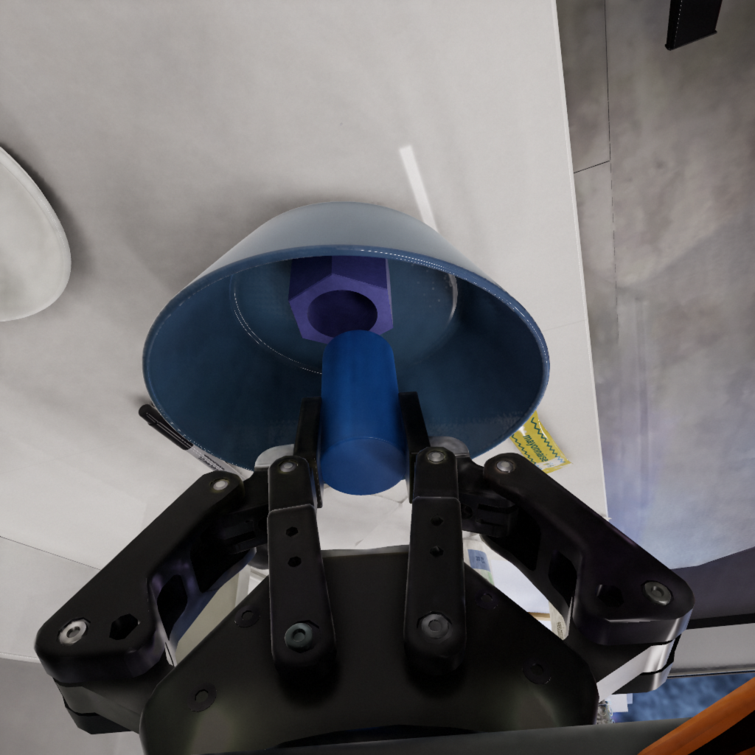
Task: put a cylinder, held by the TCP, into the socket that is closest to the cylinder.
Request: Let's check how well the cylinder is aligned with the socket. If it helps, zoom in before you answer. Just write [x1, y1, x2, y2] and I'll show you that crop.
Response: [230, 300, 550, 620]
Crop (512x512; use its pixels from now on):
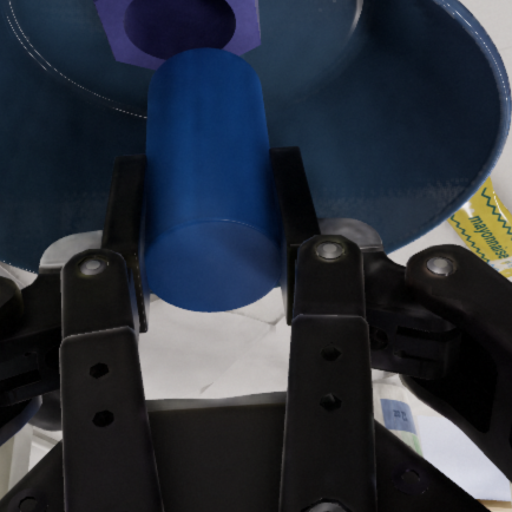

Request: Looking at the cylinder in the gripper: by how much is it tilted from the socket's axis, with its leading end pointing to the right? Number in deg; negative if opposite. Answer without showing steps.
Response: -1

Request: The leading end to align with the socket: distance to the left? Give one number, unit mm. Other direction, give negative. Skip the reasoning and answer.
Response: +6.7

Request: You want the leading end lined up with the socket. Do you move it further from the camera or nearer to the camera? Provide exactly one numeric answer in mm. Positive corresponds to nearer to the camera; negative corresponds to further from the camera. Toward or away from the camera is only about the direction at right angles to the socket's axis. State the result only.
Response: +5.4

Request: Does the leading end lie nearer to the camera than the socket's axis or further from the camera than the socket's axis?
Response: Further

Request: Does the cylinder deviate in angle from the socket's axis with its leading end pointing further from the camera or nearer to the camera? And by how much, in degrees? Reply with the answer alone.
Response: Further, 14 degrees
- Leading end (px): (205, 93)
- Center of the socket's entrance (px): (179, 24)
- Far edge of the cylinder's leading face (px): (204, 136)
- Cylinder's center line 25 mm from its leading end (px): (208, 157)
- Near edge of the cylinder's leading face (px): (205, 46)
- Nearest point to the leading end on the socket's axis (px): (179, 80)
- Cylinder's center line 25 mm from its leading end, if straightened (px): (206, 173)
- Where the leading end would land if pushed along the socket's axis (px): (204, 38)
